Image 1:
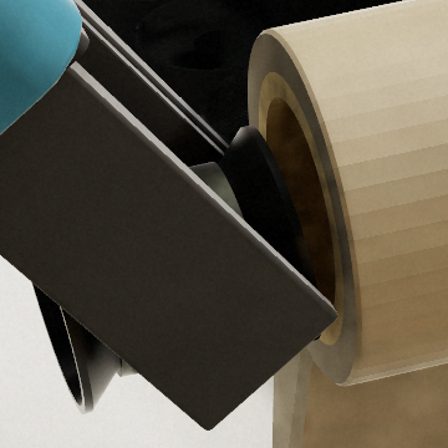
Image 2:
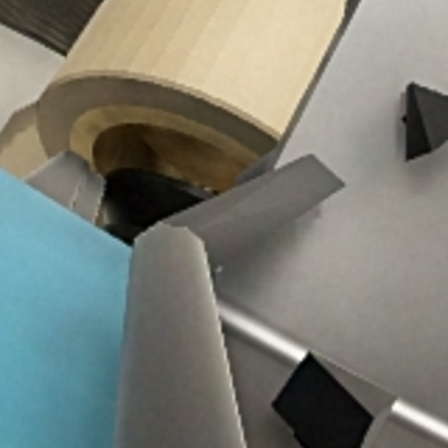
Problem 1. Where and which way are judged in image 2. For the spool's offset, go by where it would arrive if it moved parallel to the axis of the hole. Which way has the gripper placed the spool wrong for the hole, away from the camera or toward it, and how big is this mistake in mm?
Away from the camera, 1.5 mm.
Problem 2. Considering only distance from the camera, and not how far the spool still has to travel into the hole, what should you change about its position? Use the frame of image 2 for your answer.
Move it closer to the camera
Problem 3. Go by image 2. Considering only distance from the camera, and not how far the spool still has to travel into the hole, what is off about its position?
It is too far from the camera
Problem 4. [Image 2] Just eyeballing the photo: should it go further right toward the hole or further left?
It should go further left.
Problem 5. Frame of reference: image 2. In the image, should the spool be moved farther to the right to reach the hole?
No
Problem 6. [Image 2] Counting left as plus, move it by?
3.3 mm
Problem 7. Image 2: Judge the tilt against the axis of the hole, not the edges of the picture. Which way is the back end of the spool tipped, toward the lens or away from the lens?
Away from the lens
